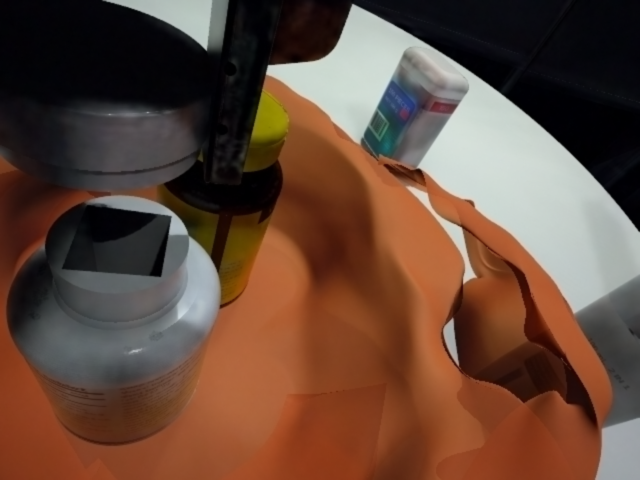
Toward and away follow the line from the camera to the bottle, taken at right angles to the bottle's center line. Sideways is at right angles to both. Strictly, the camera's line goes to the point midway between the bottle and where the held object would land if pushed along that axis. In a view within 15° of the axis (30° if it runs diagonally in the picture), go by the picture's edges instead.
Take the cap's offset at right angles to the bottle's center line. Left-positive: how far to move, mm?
-1.5 mm
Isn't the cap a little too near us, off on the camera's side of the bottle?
No
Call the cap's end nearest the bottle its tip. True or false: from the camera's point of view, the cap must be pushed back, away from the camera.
False
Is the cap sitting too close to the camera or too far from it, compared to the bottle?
Too far
